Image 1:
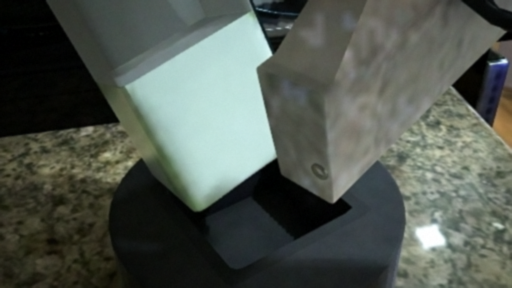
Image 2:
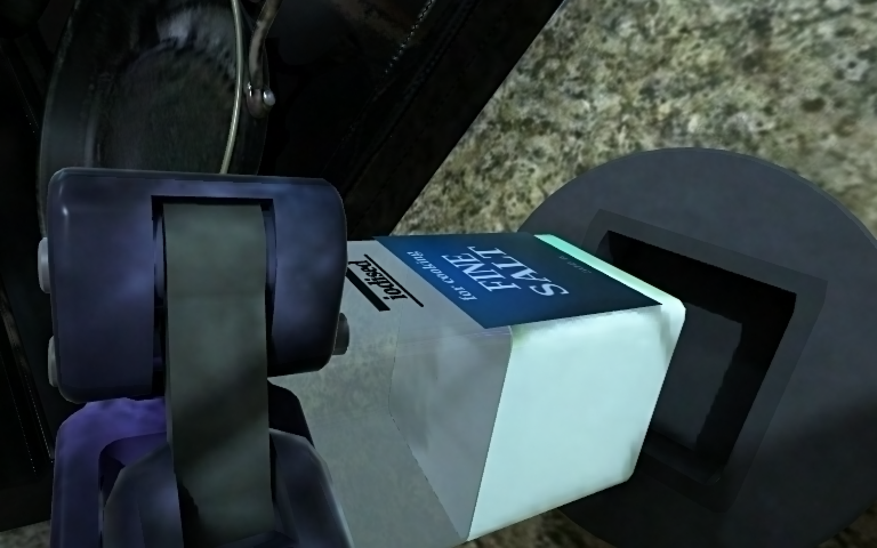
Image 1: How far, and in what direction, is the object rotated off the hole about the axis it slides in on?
2 degrees clockwise
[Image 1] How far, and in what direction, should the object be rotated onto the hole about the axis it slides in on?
2 degrees counterclockwise
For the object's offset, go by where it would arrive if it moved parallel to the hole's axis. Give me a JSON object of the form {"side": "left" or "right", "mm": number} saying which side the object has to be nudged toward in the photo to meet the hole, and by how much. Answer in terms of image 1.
{"side": "right", "mm": 16}
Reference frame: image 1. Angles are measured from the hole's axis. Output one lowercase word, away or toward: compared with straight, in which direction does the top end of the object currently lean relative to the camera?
away
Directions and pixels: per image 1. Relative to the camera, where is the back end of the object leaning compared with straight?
Away from the camera
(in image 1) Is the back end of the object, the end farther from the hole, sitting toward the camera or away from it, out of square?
Away from it
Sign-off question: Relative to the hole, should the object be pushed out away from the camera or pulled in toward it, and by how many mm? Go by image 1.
In toward the camera, 12 mm
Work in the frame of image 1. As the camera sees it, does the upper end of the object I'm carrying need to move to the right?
Yes
